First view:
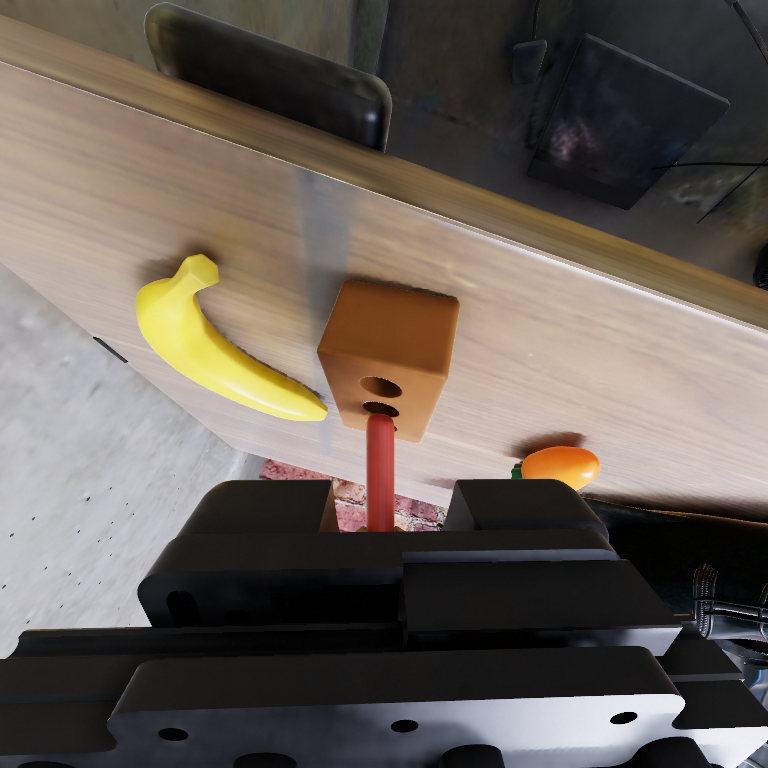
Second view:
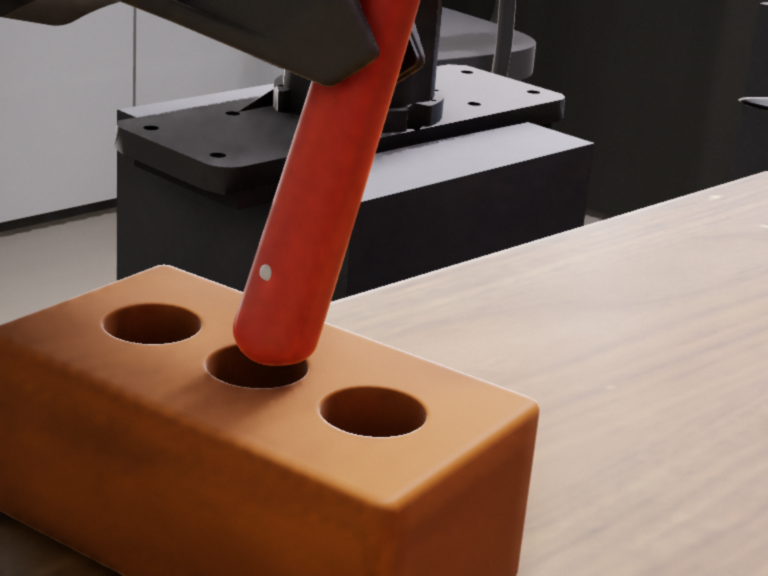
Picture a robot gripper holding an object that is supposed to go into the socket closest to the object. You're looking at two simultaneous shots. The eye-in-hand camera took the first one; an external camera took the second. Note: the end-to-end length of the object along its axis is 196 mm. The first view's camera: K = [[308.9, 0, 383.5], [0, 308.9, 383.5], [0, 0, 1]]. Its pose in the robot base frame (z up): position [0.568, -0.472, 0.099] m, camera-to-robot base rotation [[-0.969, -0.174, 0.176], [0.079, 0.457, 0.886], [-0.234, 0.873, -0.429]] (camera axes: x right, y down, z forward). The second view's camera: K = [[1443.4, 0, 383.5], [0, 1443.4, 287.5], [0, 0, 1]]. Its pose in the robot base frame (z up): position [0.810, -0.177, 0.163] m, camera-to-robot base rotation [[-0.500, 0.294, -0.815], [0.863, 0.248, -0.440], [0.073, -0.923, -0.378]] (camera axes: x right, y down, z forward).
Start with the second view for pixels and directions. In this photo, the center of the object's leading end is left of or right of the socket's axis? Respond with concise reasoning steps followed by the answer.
Leading end at (267, 359), socket at (257, 365)
Gap along the axis ≈ 1.9 mm
Pushed straight in, it lands at (266, 368)
Its miss has a component of 9.8 px right
Scale that way ≈ 5.14 px/mm
Offset = 9.8 / 5.14 = 1.9 mm
Answer: right
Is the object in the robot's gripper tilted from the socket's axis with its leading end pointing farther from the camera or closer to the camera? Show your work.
If it were straight, the object would be seen about 65° from end-on
It's seen about 69° from end-on
Its rear end leans 69 - 65 = 4° farther from the camera, so its leading end points closer to the camera
Answer: closer
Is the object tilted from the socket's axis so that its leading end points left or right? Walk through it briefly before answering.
Leading end at (267, 359)
30 mm back along its center line: (303, 215)
If it were straight, that would be at (274, 214)
The difference has a component of 29.2 px right
At about 5.35 px/mm, that's 29.2 / 5.35 = 5.5 mm
Its rear end leans asin(5.5 / 30) = 11° that way, so its leading end points left
Answer: left
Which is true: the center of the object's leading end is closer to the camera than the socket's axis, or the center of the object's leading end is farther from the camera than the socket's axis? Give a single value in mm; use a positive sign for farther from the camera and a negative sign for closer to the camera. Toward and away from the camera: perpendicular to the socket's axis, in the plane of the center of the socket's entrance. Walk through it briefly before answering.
The second view: leading end at (267, 359), socket at (257, 365)
The first view: leading end at (380, 414), socket at (380, 409)
Let g be the gap along the axis, d the offset away from the second view's camera, and s the offset to the right in the second view
s ≈ 1.9 mm
In the second view it looks 1.1 mm out along the axis: 0.9 g + 0.43 d = 1.1
In the first view it looks 0.3 mm across the axis (right is positive): 0.72 d + 0.69 s = 0.3
Solving: g = 1.9 mm, d = -1.4 mm
Answer: -1.4
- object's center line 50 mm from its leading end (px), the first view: (372, 514)
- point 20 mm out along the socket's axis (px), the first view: (371, 445)
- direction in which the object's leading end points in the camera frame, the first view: [0.07, -0.94, 0.35]
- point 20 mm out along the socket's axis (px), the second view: (261, 270)
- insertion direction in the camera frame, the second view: [-0.07, 0.92, 0.38]
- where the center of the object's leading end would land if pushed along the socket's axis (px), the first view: (380, 411)
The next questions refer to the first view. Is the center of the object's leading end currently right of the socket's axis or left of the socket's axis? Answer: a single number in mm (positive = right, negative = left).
0.3
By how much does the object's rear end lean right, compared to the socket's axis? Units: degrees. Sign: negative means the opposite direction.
10
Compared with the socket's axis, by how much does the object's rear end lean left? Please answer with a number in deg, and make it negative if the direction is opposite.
-10
